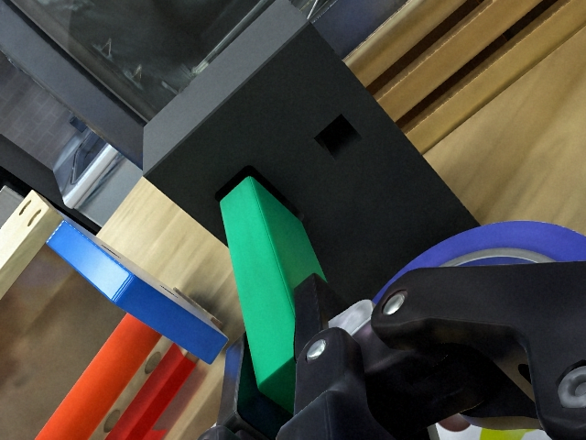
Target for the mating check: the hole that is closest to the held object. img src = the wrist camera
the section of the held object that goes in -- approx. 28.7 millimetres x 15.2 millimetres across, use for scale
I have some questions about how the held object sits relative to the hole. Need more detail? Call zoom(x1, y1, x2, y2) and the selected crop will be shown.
zoom(110, 90, 350, 330)
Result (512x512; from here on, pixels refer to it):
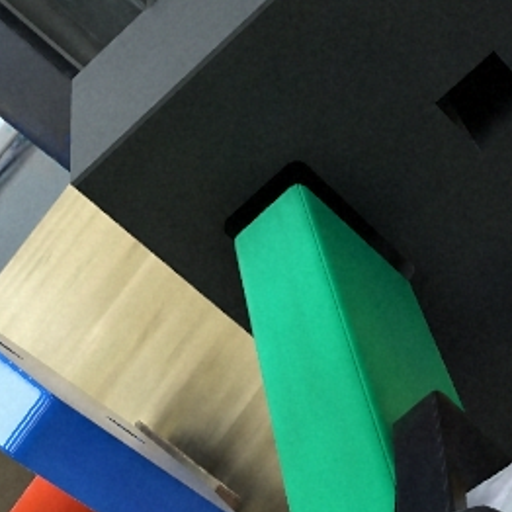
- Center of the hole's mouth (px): (321, 249)
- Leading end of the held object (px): (324, 264)
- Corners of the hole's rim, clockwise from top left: (217, 226), (297, 155), (419, 271), (343, 337)
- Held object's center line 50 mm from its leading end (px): (381, 442)
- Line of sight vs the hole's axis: 29°
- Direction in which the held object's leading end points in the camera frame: [-0.19, -0.47, 0.86]
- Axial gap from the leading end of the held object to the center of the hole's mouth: 8.5 mm
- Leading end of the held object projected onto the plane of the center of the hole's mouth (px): (316, 241)

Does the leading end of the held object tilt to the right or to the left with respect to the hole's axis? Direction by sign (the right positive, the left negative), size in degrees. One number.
0

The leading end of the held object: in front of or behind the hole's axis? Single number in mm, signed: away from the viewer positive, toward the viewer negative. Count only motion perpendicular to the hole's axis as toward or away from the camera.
-1.9

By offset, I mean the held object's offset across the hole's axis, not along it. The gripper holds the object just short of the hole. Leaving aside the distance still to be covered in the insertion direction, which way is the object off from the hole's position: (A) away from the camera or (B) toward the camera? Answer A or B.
B
